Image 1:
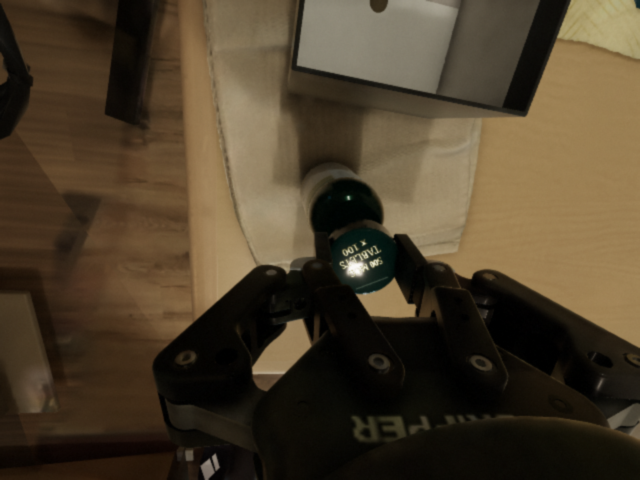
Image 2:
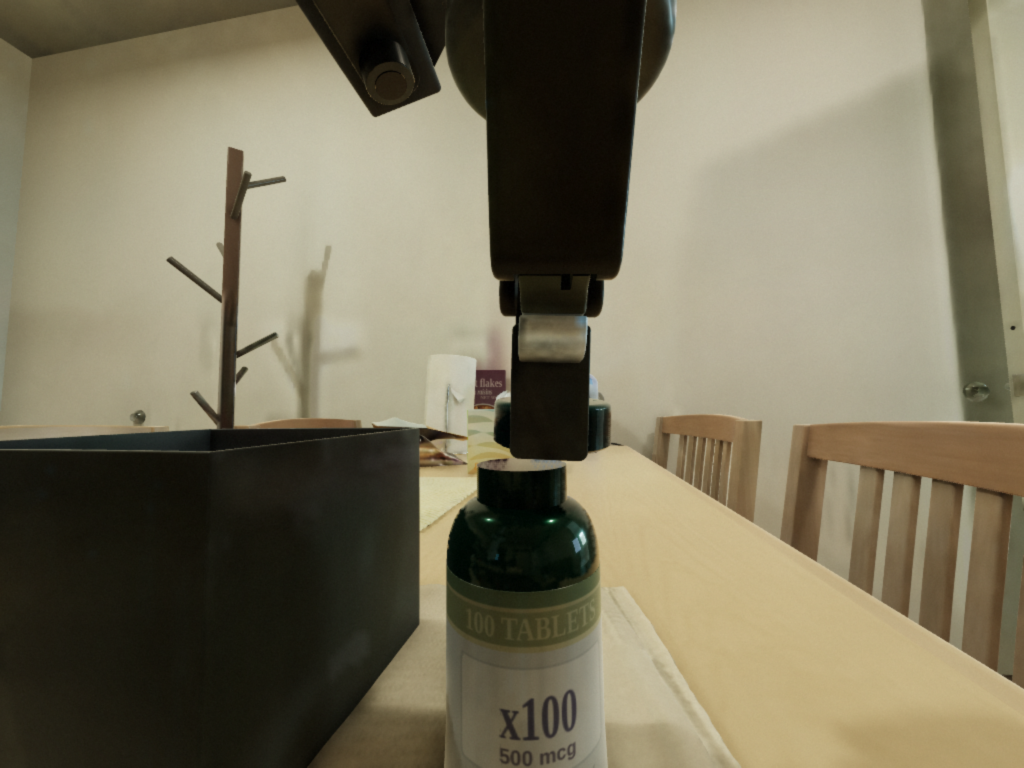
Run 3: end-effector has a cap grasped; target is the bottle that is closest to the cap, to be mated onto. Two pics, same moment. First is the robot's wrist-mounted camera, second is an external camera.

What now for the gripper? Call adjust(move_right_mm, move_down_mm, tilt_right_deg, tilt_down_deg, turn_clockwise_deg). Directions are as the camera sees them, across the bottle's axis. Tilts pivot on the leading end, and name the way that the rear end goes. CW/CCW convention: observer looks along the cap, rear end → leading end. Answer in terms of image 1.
adjust(-1.0, -10.4, 7, -2, 0)
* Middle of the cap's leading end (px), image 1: [359, 252]
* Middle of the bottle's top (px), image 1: [355, 230]
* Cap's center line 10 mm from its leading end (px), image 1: [362, 260]
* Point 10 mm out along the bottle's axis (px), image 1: [359, 236]
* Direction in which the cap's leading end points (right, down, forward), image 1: [0.00, -0.40, 0.91]
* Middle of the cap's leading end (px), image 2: [551, 440]
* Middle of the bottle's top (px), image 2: [521, 463]
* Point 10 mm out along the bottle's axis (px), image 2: [520, 434]
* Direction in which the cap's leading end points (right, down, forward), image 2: [-0.02, 1.00, 0.05]
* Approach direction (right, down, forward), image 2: [0.01, 1.00, -0.07]
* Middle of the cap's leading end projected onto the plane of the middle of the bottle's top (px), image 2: [551, 463]
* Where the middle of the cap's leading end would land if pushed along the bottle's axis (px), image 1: [356, 246]
